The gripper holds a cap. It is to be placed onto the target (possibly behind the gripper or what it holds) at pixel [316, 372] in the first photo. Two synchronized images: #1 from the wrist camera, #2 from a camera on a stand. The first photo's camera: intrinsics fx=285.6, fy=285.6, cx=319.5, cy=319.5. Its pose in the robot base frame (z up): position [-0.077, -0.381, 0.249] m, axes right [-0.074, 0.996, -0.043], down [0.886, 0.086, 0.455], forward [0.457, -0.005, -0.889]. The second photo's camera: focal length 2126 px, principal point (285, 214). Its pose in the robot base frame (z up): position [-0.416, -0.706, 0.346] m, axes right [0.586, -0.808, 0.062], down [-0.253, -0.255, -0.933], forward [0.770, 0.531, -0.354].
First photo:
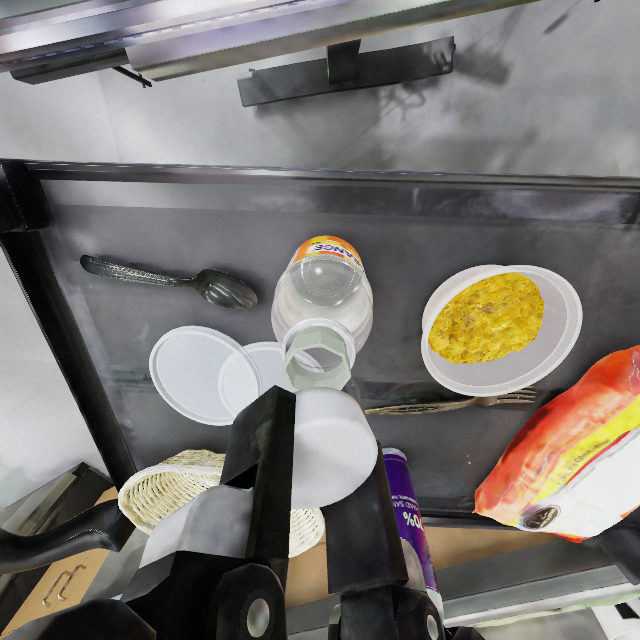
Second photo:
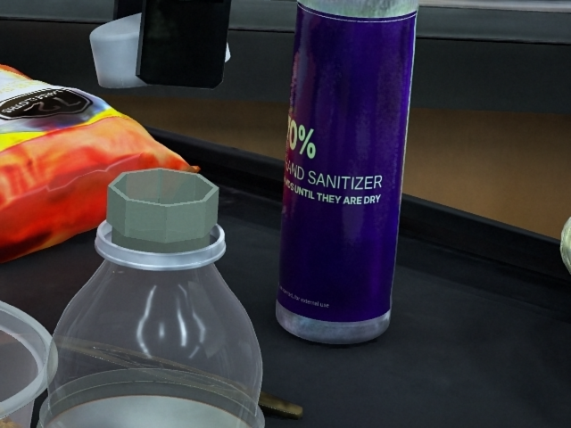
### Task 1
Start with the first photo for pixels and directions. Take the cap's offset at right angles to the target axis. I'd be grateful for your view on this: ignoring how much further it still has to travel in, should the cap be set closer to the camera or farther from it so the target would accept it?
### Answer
farther
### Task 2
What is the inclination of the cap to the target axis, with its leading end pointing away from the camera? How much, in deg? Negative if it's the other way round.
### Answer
4
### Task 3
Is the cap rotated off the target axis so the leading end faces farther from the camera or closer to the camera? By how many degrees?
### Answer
Farther, 4°
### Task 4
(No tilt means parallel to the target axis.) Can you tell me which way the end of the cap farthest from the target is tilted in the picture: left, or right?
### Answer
Right
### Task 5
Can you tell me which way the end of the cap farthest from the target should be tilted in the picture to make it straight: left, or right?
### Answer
Left
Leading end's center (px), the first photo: (311, 431)
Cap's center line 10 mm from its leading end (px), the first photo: (318, 457)
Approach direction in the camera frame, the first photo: [0.04, -0.46, 0.89]
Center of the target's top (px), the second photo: (163, 186)
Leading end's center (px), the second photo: (164, 70)
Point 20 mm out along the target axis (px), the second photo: (167, 114)
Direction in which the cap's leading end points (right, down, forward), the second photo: [0.20, 0.95, 0.25]
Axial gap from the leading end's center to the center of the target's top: 32.1 mm
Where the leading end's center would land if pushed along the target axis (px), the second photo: (159, 188)
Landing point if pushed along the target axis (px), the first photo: (316, 369)
